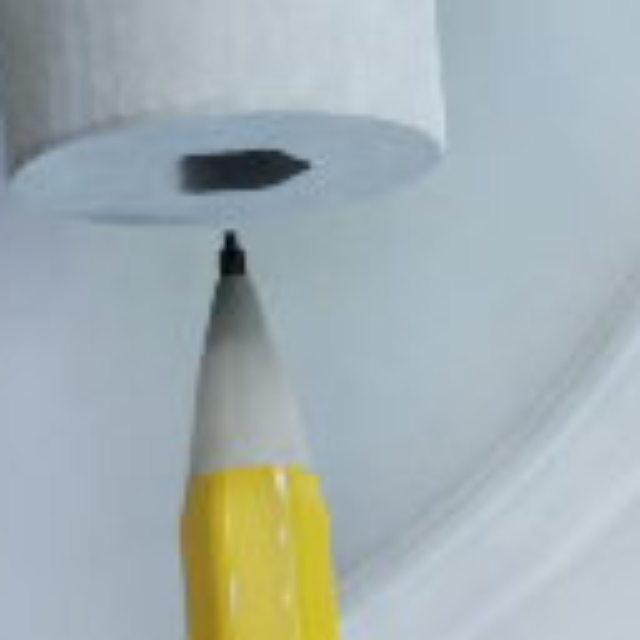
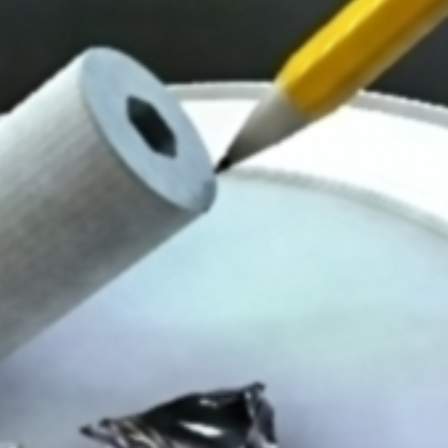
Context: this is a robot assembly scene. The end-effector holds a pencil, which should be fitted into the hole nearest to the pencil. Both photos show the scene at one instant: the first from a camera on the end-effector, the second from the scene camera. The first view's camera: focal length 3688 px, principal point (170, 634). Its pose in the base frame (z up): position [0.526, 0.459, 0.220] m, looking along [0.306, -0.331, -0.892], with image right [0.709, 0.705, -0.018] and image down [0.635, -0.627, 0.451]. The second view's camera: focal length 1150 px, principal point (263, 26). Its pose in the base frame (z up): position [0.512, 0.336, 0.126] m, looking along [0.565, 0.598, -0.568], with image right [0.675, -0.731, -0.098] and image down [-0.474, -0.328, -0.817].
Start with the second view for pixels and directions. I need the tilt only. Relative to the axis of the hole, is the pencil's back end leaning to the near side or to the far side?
Near side
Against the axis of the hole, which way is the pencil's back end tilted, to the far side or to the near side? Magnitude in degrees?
Near side, 3°
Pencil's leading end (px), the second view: (215, 172)
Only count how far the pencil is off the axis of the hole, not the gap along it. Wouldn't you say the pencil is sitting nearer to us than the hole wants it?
No
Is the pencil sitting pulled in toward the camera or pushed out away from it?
Pushed out away from the camera, 5.0 mm.
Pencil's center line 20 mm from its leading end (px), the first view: (258, 609)
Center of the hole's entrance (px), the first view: (226, 172)
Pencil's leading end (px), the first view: (230, 232)
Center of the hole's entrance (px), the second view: (152, 126)
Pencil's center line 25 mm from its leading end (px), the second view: (379, 27)
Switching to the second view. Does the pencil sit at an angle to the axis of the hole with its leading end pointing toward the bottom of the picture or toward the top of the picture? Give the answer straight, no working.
Down
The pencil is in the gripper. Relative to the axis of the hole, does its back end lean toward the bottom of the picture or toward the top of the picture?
Up
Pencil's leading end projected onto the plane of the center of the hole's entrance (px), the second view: (210, 175)
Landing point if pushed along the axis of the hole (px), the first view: (229, 219)
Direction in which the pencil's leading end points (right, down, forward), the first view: [-0.07, -0.97, 0.23]
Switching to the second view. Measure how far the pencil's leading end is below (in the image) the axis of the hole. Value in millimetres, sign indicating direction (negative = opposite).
+8.1
